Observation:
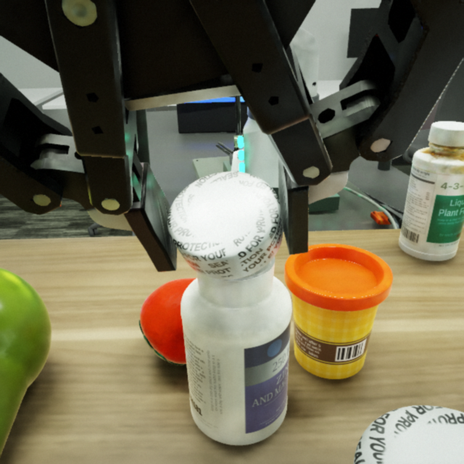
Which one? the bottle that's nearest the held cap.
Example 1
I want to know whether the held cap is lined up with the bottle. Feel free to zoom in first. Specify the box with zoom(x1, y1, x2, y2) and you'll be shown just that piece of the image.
zoom(150, 130, 330, 310)
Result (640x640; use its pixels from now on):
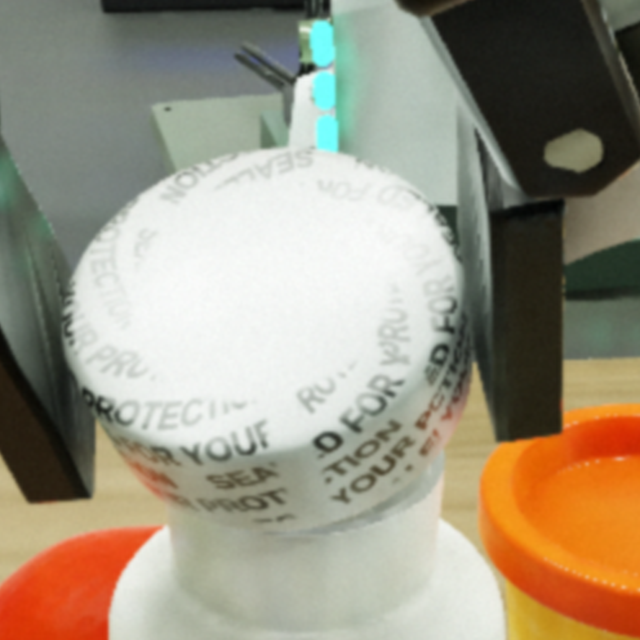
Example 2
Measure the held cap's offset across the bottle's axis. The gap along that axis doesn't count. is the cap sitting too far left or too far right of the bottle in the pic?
too far left
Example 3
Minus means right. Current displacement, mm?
0.8 mm
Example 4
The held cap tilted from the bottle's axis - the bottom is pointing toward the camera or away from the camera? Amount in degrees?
25° away
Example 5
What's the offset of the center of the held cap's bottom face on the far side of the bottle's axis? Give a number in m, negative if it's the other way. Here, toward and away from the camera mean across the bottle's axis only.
-0.0018
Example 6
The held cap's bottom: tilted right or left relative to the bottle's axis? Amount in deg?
9° right
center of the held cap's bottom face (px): (292, 384)
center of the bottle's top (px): (301, 455)
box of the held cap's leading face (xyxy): [118, 249, 472, 538]
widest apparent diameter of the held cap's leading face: 359 px
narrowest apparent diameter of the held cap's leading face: 282 px
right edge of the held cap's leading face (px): (472, 362)
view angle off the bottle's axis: 59°
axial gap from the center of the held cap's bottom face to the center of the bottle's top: 0.0100 m
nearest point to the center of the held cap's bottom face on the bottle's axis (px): (299, 376)
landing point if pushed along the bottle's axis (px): (294, 464)
